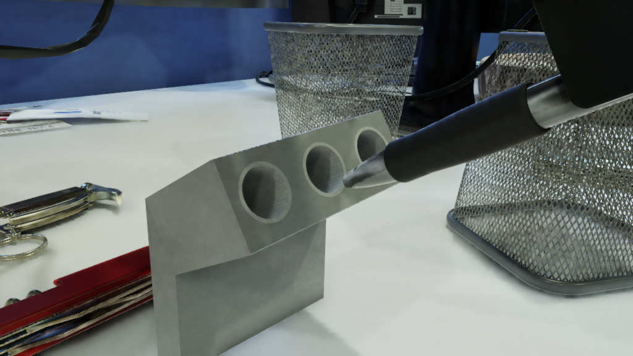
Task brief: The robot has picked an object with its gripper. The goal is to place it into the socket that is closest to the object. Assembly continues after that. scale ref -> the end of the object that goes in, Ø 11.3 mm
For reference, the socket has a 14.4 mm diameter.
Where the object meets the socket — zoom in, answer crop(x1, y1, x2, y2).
crop(230, 70, 450, 290)
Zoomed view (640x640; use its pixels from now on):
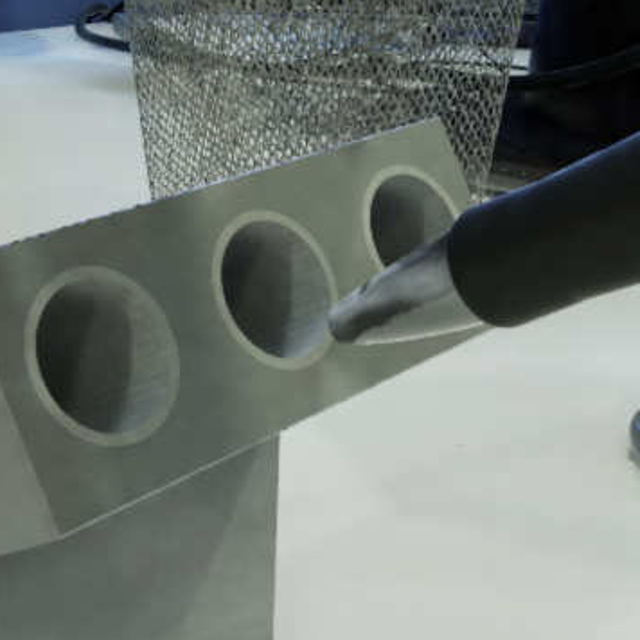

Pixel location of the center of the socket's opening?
[277, 288]

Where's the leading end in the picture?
[343, 324]

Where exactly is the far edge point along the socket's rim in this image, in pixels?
[324, 271]

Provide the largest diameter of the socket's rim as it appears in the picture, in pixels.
144

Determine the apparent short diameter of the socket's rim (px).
103

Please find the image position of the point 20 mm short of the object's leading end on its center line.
[496, 266]

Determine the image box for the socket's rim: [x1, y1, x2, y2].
[221, 220, 330, 358]

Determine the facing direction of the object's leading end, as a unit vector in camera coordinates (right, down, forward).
[-0.63, 0.26, 0.73]

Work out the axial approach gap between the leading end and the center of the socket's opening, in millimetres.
5.2

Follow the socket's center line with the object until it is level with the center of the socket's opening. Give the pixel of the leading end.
[308, 337]

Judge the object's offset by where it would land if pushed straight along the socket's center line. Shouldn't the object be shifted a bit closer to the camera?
Yes

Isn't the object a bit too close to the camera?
No

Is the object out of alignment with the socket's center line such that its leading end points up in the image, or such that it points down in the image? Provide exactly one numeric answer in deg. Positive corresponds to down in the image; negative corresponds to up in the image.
1
